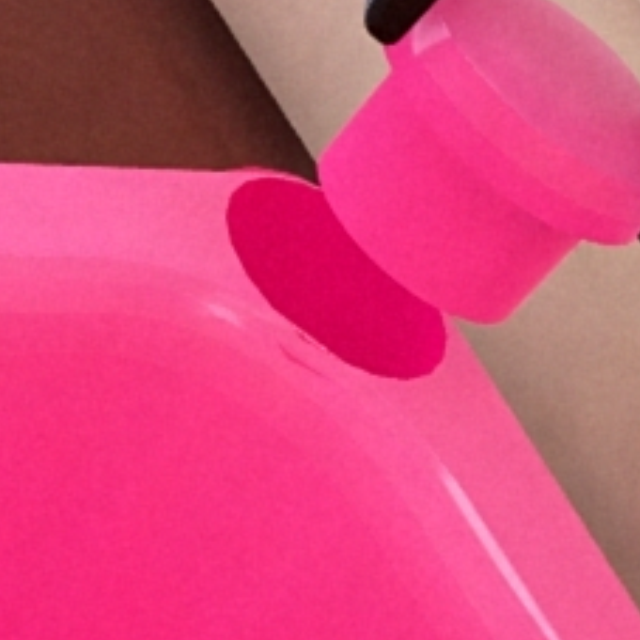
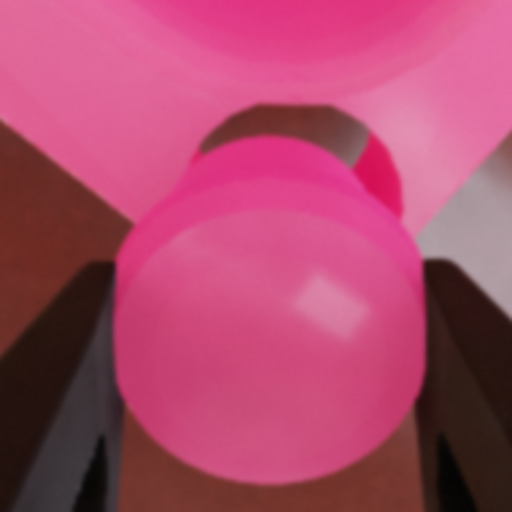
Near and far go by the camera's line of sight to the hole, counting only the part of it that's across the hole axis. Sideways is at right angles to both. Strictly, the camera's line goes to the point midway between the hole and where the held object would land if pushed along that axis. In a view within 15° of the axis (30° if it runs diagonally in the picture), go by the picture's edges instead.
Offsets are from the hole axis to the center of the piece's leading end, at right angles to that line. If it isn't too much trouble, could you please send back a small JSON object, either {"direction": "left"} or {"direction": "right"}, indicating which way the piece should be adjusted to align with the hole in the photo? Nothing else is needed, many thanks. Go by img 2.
{"direction": "right"}
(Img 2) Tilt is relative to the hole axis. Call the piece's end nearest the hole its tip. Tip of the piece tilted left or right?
Right
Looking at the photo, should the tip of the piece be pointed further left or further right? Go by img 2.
It should be pointed further left.
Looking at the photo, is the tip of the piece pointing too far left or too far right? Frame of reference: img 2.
It's pointing too far right.
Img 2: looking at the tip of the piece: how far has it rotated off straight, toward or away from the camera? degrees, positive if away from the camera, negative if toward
-6°
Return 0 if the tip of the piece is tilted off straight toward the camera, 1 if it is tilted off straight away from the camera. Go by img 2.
0
